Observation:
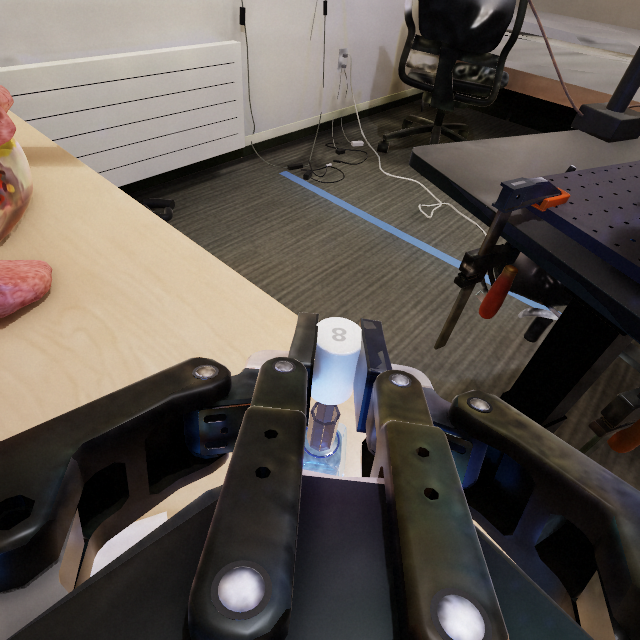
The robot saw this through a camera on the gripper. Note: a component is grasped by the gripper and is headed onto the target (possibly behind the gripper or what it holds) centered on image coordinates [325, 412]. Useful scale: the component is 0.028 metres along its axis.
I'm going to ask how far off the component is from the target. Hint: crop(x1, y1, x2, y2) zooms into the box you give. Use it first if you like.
crop(210, 280, 450, 520)
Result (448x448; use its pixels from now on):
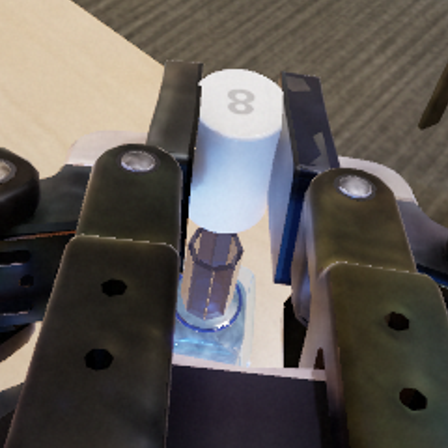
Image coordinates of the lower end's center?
(223, 196)
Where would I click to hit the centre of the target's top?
(215, 247)
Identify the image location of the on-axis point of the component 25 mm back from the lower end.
(239, 111)
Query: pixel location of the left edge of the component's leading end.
(179, 187)
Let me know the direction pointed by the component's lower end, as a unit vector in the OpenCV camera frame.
[-0.10, 0.71, 0.70]
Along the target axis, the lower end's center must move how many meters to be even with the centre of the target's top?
0.0334 m
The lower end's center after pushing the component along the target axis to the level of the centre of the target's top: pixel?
(207, 280)
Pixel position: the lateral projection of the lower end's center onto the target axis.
(231, 160)
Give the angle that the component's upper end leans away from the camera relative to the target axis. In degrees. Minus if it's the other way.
1
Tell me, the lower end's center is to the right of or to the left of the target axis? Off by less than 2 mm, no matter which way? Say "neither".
neither
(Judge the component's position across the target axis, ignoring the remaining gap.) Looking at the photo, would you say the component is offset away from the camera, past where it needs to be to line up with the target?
No
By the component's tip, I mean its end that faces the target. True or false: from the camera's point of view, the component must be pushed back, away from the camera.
True
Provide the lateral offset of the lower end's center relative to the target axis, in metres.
0.0093 m
